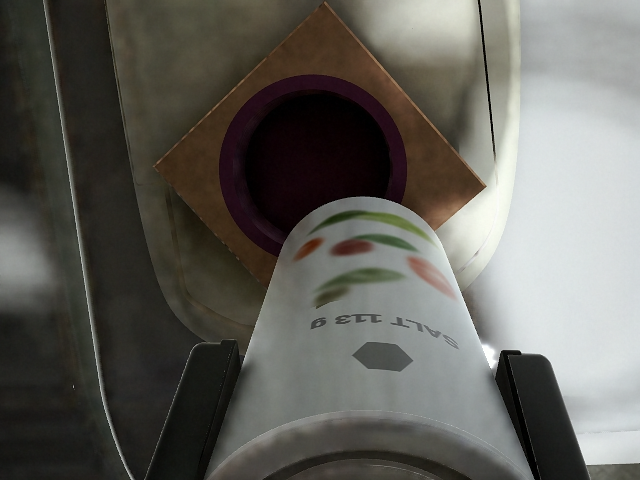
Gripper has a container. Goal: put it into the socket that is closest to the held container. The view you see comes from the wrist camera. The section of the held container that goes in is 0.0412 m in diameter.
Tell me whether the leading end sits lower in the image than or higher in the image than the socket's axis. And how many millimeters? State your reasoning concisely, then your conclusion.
Leading end at (361,279), socket at (312,171)
Gap along the axis ≈ 23.0 mm
Pushed straight in, it lands at (362,261)
Its miss has a component of 89.7 px down in the image
Scale that way ≈ 3.64 px/mm
Offset = 89.7 / 3.64 = 24.6 mm
Final answer: 24.6 mm lower
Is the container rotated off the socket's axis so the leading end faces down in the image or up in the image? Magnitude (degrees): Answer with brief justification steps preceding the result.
Leading end at (361,279)
50 mm back along its center line: (364,395)
If it were straight, that would be at (360,346)
The difference has a component of 50.1 px down in the image
At about 5.88 px/mm, that's 50.1 / 5.88 = 8.5 mm
Its tail end leans asin(8.5 / 50) = 10° that way, so its leading end points up in the image
Final answer: 10° up
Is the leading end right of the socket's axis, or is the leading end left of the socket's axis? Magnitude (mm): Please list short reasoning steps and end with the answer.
Leading end at (361,279), socket at (312,171)
Gap along the axis ≈ 23.0 mm
Pushed straight in, it lands at (362,261)
Its miss has a component of 50.7 px right
Scale that way ≈ 3.66 px/mm
Offset = 50.7 / 3.66 = 13.9 mm
Final answer: 13.9 mm right
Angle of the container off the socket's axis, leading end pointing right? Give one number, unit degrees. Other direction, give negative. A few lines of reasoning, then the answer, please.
Leading end at (361,279)
50 mm back along its center line: (364,395)
If it were straight, that would be at (360,346)
The difference has a component of 4.5 px right
At about 6.16 px/mm, that's 4.5 / 6.16 = 0.7 mm
Its tail end leans asin(0.7 / 50) = 1° that way, so its leading end points left
Final answer: -1
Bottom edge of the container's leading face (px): (360,356)
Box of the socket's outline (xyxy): [232, 89, 392, 250]
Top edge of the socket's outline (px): (311,89)
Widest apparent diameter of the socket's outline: 161 px
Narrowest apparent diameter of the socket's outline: 159 px
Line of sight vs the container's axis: 22°
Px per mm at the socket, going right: 3.7
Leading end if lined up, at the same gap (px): (303,176)
